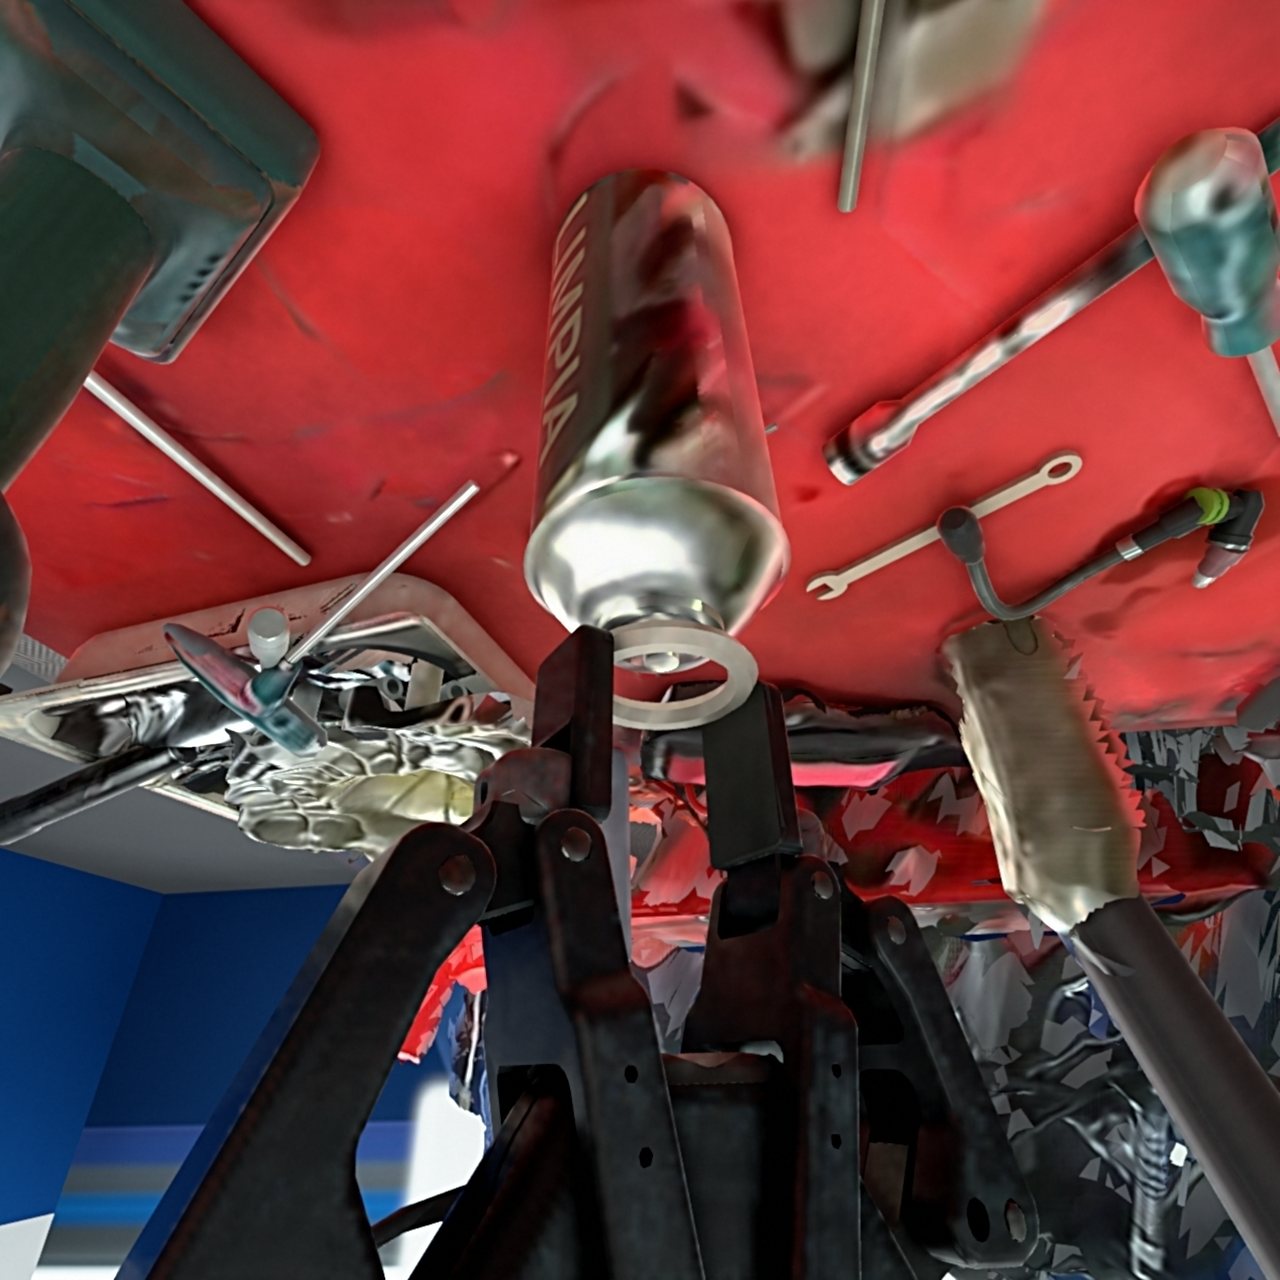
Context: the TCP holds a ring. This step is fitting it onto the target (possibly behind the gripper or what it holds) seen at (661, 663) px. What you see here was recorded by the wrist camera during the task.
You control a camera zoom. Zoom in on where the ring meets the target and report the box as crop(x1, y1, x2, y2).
crop(560, 550, 810, 800)
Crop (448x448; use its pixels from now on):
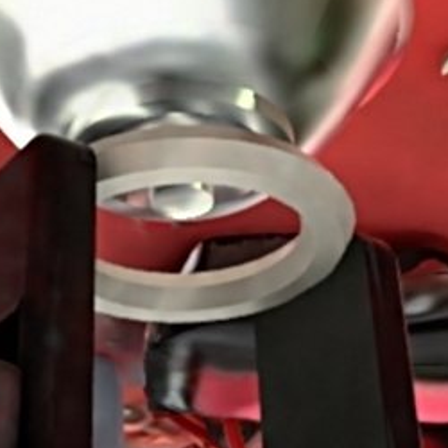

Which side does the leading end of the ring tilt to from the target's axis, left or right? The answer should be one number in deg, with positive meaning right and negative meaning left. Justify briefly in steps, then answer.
Leading end at (183, 213)
10 mm back along its center line: (186, 286)
If it were straight, that would be at (187, 286)
The difference has a component of 0.8 px left
At about 8.41 px/mm, that's 0.8 / 8.41 = 0.1 mm
Its back end leans asin(0.1 / 10) = 1° that way, so its leading end points right
=> 1

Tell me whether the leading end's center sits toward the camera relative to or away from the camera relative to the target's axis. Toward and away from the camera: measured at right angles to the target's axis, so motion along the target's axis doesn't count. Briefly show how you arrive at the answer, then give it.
Leading end at (183, 213), target at (181, 202)
Gap along the axis ≈ 3.8 mm
Pushed straight on, it lands at (182, 187)
Its miss has a component of 15.5 px toward the camera
Scale that way ≈ 4.01 px/mm
Offset = 15.5 / 4.01 = 3.9 mm
=> Toward

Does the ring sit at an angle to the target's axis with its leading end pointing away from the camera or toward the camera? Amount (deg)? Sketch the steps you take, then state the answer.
Leading end at (183, 213)
10 mm back along its center line: (186, 286)
If it were straight, that would be at (187, 286)
The difference has a component of 0.7 px toward the camera
At about 3.72 px/mm, that's 0.7 / 3.72 = 0.2 mm
Its back end leans asin(0.2 / 10) = 1° that way, so its leading end points away from the camera
=> Away, 1°

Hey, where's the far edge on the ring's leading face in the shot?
(187, 287)

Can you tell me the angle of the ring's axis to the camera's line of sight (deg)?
59°

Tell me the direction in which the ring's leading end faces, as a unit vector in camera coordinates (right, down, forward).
[-0.01, -0.84, 0.55]

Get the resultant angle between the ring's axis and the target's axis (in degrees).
1°
